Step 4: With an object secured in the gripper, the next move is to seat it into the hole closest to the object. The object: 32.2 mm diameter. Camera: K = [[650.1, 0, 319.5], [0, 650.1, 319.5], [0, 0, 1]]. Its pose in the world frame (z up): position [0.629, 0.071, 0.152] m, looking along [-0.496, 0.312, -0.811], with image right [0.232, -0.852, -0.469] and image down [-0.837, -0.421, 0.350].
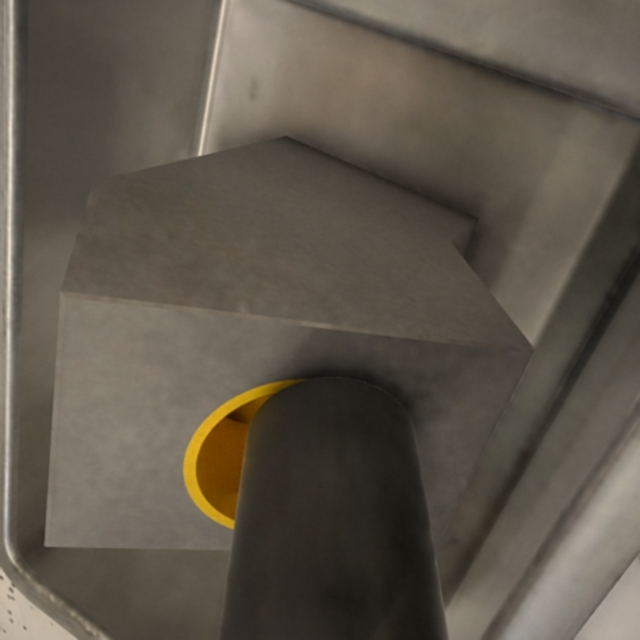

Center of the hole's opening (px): [292, 463]
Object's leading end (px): [330, 439]
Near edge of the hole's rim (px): [273, 392]
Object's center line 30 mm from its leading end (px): [332, 577]
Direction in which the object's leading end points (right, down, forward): [0.01, -0.55, 0.83]
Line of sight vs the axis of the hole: 46.0 degrees
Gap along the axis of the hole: 3.1 mm
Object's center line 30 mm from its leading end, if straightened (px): [368, 574]
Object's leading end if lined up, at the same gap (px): [294, 475]
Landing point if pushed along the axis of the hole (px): [327, 429]
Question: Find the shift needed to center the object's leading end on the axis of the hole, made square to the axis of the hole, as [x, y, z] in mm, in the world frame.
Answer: [-9.7, 3.9, 3.2]
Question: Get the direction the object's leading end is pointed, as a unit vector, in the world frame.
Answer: [0.05, 0.49, -0.87]
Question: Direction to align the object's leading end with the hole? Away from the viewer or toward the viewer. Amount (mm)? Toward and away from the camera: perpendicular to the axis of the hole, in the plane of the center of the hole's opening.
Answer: Away, 7.0 mm
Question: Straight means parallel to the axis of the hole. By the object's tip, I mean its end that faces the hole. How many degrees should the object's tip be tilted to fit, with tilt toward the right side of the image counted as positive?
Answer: -10.5°
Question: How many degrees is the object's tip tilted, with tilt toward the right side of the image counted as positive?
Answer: 10.5°
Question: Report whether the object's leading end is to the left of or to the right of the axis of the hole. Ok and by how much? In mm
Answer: Right, 8.5 mm
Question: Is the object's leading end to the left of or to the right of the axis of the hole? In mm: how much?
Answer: Right, 8.5 mm
